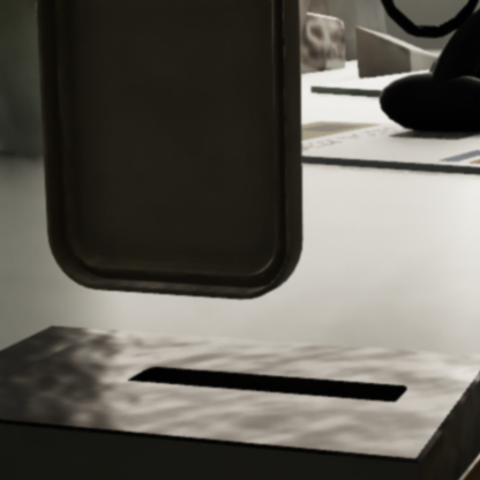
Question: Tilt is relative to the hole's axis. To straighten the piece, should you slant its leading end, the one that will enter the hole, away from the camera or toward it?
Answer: away
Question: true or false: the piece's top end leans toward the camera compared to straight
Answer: false
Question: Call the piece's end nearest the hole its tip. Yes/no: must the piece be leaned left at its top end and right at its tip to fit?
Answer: yes
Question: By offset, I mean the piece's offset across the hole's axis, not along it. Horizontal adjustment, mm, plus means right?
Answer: 17 mm
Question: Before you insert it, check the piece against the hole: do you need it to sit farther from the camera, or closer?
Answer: Closer
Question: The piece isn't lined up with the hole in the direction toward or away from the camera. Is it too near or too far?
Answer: Too far
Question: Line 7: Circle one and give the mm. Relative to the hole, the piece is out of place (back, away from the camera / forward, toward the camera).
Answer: Back, away from the camera, 13 mm
